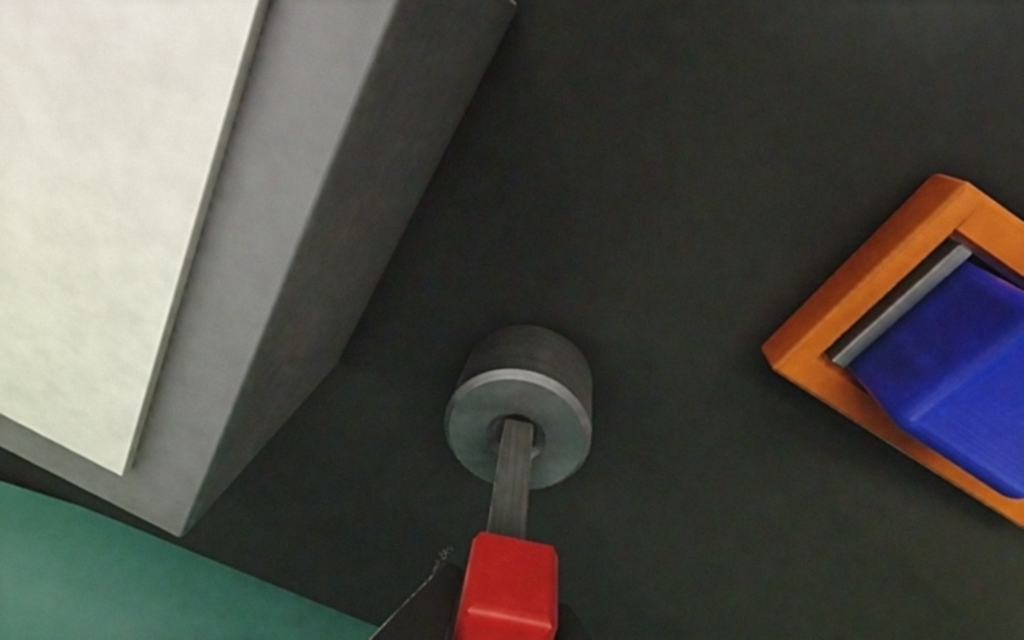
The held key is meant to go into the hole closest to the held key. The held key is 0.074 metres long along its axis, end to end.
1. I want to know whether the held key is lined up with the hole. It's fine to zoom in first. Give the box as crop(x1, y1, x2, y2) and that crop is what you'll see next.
crop(430, 360, 590, 520)
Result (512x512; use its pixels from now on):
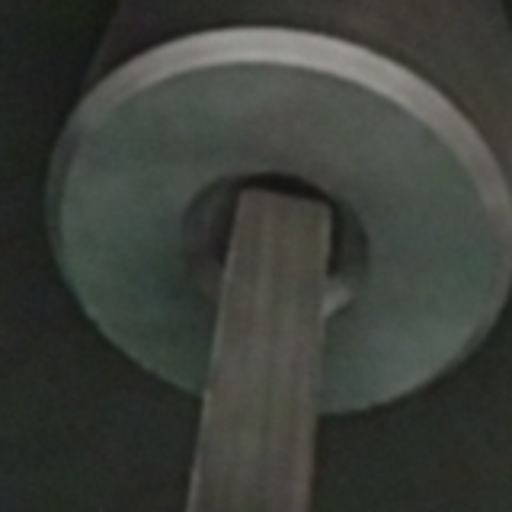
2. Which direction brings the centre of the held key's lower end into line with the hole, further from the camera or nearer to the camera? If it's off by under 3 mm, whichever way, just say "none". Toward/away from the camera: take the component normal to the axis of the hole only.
further
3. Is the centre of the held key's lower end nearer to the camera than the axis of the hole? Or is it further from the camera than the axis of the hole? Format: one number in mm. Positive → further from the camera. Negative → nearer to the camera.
-4.3
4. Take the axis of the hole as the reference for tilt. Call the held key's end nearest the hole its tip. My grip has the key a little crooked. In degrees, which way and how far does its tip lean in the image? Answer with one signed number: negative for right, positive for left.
3°
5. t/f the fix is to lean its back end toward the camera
false
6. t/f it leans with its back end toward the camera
true
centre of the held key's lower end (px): [279, 227]
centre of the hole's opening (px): [273, 247]
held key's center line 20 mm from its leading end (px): [261, 381]
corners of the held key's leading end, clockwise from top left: [243, 182], [332, 200], [315, 272], [228, 254]
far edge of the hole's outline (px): [258, 315]
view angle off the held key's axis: 36°
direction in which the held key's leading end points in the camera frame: [0.08, -0.40, 0.91]
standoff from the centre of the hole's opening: 2.4 mm
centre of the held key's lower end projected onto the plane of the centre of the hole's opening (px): [283, 211]
